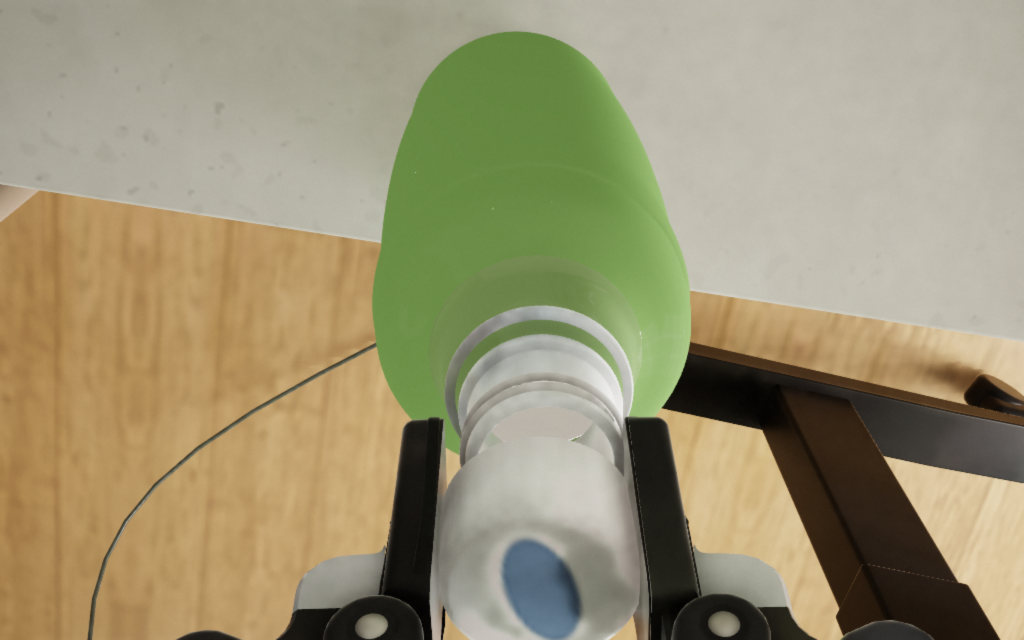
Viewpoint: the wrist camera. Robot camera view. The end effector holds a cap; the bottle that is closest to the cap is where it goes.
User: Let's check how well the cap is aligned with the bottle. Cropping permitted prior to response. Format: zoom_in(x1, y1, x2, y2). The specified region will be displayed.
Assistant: zoom_in(340, 280, 680, 620)
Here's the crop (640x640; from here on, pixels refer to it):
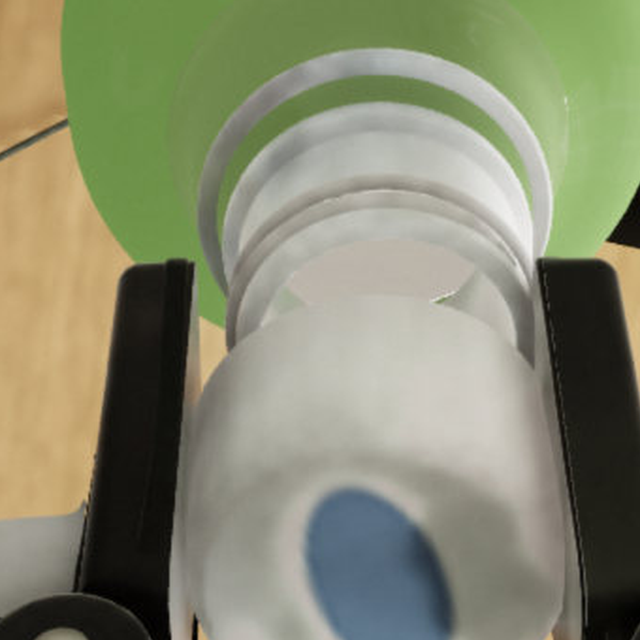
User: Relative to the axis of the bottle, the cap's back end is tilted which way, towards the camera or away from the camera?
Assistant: Away
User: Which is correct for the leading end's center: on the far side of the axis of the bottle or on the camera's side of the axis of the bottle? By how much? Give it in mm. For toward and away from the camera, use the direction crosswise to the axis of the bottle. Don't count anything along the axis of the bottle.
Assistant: Far side, 4.4 mm
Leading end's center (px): (372, 440)
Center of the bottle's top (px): (387, 354)
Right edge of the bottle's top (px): (541, 344)
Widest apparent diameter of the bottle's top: 306 px
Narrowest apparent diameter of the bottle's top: 259 px
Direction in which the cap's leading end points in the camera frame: [-0.01, -0.50, 0.87]
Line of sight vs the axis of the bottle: 32.3 deg
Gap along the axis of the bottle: 6.0 mm
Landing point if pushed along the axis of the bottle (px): (369, 400)
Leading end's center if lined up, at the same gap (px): (390, 394)
